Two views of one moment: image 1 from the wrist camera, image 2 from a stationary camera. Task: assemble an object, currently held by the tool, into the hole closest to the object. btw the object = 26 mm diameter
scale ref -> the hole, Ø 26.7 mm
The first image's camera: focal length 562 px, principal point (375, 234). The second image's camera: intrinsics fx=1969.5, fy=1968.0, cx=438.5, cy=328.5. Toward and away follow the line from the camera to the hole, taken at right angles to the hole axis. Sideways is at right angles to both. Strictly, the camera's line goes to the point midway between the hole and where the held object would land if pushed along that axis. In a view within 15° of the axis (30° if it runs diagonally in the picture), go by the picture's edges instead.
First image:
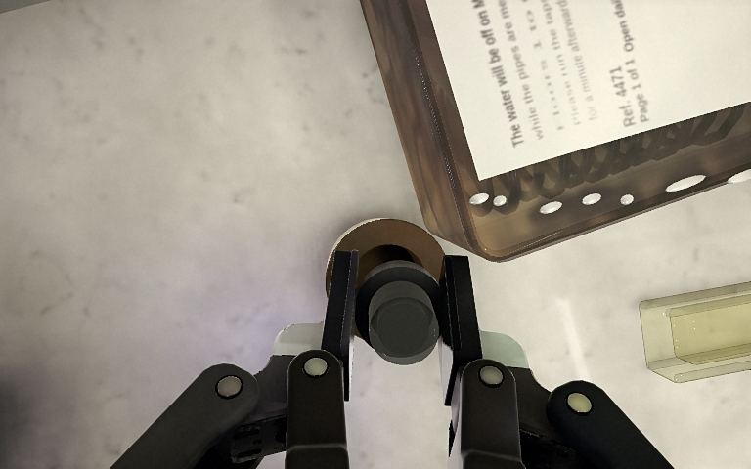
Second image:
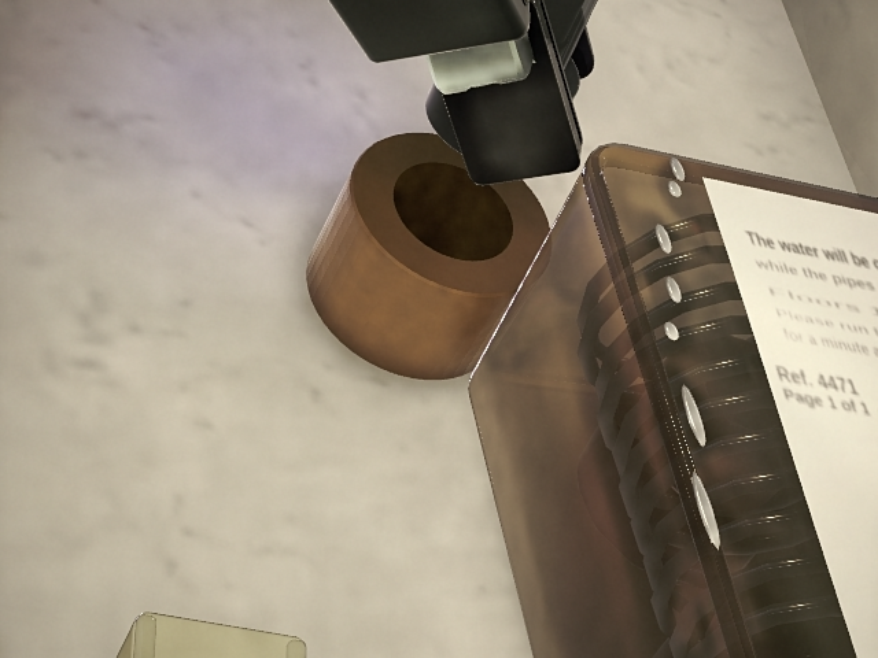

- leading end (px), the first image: (398, 301)
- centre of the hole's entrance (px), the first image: (388, 282)
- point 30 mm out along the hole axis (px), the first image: (399, 294)
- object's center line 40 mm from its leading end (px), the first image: (403, 332)
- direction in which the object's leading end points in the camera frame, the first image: [0.01, -0.06, 1.00]
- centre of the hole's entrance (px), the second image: (453, 210)
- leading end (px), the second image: (485, 126)
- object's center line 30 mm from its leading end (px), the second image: (545, 3)
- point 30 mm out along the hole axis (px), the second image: (511, 108)
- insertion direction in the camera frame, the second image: [-0.37, 0.62, 0.70]
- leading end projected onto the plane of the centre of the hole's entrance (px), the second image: (440, 208)
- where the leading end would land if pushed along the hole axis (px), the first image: (390, 290)
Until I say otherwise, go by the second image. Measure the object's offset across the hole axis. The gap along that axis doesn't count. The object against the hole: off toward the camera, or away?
toward the camera
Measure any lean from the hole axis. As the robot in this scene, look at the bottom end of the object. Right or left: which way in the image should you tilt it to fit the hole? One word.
left
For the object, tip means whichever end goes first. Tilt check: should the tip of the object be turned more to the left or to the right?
left
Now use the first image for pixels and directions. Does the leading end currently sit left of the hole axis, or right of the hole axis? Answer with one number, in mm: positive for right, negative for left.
1
